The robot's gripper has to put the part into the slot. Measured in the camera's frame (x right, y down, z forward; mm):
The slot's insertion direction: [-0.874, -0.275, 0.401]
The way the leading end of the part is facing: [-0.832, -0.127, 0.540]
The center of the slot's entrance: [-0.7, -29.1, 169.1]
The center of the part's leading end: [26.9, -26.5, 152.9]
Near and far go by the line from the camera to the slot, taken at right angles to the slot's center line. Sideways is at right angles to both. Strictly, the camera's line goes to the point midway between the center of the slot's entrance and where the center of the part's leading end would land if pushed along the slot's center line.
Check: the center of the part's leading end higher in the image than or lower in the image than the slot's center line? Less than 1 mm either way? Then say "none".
higher
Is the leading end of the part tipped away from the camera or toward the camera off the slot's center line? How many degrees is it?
away, 8 deg
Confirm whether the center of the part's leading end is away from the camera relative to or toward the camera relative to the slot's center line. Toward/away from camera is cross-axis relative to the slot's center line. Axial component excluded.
toward
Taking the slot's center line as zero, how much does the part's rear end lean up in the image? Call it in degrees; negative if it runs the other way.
9
